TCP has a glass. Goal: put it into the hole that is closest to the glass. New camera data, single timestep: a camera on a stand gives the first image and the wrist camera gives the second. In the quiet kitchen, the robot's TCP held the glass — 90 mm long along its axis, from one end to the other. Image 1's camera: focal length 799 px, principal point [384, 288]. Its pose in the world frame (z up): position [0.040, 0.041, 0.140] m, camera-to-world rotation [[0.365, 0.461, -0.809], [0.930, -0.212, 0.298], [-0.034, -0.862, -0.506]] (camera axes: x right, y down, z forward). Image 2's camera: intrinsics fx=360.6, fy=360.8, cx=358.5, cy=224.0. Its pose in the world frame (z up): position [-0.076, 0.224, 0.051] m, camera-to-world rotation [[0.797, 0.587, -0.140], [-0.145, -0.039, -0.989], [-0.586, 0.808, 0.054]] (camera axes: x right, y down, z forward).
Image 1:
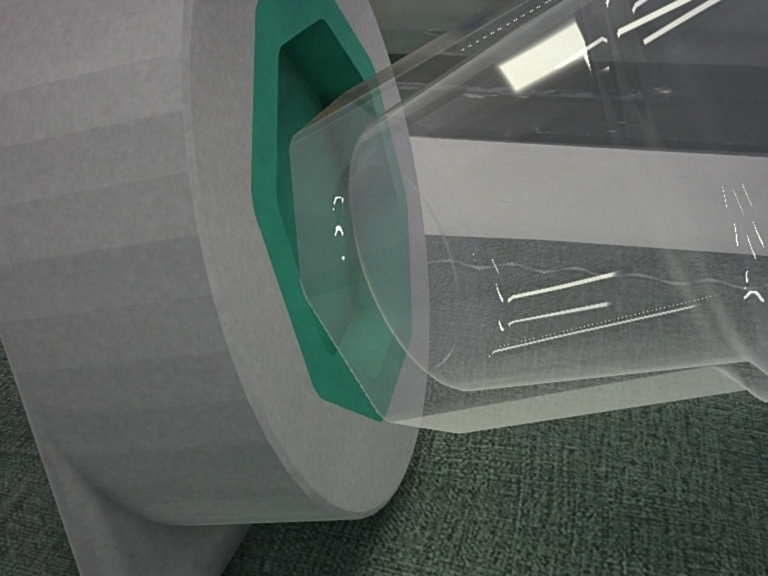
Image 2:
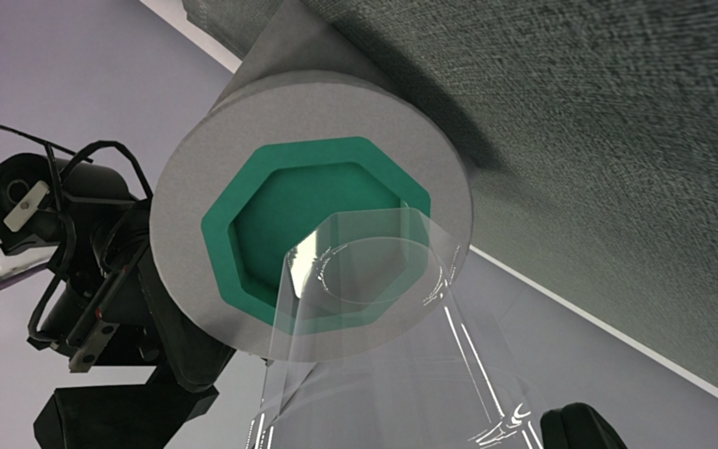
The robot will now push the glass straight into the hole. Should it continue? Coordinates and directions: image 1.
Not yet. Swing the glass's rear end 11° toward the bottom of the picture and 13° away from the viewer, pivoting on its leading end. Move the glass 13.3 mm toward the top of the picture and 11.2 mm away from the viewer. Then guide it straight in.
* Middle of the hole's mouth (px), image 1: [350, 201]
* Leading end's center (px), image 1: [401, 263]
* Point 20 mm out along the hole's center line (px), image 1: [446, 185]
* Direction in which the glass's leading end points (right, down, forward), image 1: [-0.82, 0.28, 0.50]
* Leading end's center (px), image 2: [372, 270]
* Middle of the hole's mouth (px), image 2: [324, 248]
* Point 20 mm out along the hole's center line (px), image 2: [329, 278]
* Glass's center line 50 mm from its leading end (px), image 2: [393, 413]
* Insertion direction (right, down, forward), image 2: [-0.17, -0.45, 0.88]
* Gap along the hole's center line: 11.8 mm
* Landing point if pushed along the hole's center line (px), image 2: [366, 254]
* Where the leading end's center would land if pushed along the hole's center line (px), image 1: [341, 271]
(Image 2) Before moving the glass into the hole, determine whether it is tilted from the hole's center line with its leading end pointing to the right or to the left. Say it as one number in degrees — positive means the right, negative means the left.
8
